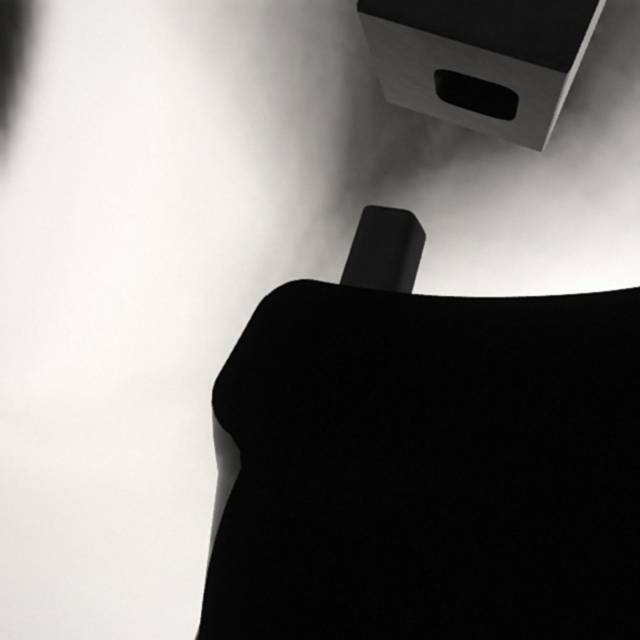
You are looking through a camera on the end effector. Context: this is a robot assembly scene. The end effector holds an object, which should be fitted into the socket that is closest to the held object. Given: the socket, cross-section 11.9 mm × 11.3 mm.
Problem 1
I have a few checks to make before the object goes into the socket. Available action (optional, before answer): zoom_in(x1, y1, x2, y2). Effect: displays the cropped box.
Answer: zoom_in(280, 0, 640, 360)
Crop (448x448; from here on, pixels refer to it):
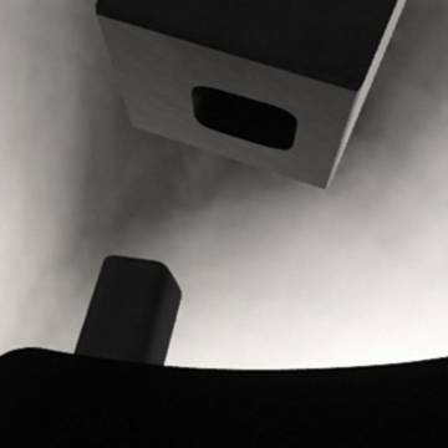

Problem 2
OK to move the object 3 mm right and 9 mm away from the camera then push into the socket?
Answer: No. That move goes the wrong way. Tilt the object's back end 6 degrees left and 8 degrees away from the camera, pivoting on its leading end. Roll it 13 degrees clockwise, as seen from its back end. Move the object 3 mm right and 9 mm towards the camera. Then push it straight in.
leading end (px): [146, 270]
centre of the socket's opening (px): [243, 119]
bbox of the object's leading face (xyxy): [106, 251, 184, 287]
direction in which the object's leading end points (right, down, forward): [0.29, -0.95, 0.11]
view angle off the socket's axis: 70 degrees
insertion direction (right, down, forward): [0.38, -0.92, -0.03]
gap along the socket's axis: 17 mm
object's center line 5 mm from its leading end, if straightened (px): [130, 310]
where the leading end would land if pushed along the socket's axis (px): [202, 135]
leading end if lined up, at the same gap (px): [181, 269]
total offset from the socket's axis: 10 mm
